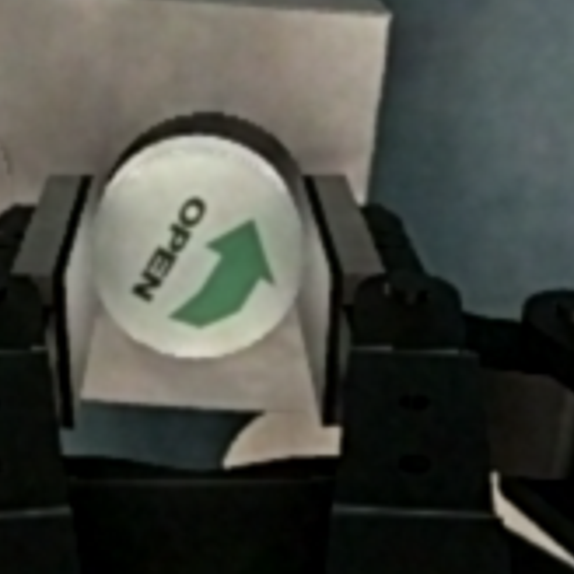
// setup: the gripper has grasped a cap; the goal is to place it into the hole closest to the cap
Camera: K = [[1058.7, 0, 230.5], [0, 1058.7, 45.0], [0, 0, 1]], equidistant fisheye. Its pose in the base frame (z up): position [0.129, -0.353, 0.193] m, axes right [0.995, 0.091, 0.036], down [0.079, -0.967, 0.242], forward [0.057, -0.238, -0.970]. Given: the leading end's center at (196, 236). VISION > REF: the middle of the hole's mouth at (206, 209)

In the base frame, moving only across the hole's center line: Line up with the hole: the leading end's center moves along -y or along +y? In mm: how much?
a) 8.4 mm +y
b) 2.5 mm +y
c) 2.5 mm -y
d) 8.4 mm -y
c

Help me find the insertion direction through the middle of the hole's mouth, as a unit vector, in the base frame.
[0.00, 0.00, -1.00]

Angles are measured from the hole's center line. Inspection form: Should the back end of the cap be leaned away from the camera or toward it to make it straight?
The back end should be leaned 13° away from the camera.

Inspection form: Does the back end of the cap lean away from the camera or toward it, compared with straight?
The back end leans 13° toward the camera.

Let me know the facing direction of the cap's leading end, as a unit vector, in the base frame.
[0.02, -0.22, -0.98]

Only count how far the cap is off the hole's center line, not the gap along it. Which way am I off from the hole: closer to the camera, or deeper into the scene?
Closer to the camera.

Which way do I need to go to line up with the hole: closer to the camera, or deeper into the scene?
Deeper into the scene.
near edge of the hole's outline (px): (203, 112)
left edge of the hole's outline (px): (103, 211)
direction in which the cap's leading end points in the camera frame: [-0.04, -0.03, 1.00]
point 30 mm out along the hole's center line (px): (208, 289)
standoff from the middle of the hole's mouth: 17.1 mm
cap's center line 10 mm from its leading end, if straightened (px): (197, 264)
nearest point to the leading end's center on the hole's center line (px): (207, 251)
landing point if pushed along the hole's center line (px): (196, 195)
